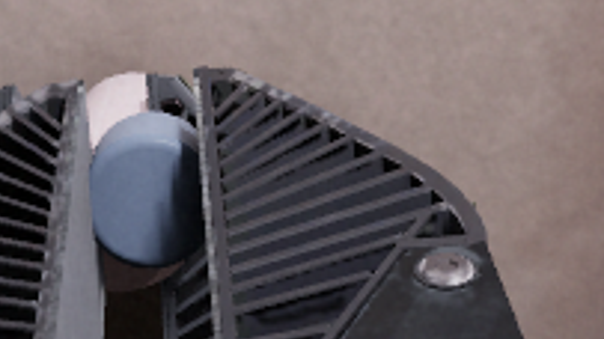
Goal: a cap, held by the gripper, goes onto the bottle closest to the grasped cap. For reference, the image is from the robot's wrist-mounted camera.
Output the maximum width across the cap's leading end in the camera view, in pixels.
127

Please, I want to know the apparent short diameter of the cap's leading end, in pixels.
124

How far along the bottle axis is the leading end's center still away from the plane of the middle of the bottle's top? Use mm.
1.0 mm

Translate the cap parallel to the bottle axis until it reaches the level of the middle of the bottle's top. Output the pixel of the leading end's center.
(152, 171)

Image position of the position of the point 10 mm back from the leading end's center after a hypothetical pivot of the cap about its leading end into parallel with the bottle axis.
(151, 192)

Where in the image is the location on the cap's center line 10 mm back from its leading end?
(150, 192)

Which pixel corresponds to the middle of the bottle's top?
(119, 245)

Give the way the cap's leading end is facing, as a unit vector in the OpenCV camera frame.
[0.07, -0.02, 1.00]

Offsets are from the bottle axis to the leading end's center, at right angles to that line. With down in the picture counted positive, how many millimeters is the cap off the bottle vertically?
-9.1 mm

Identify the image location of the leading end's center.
(152, 172)
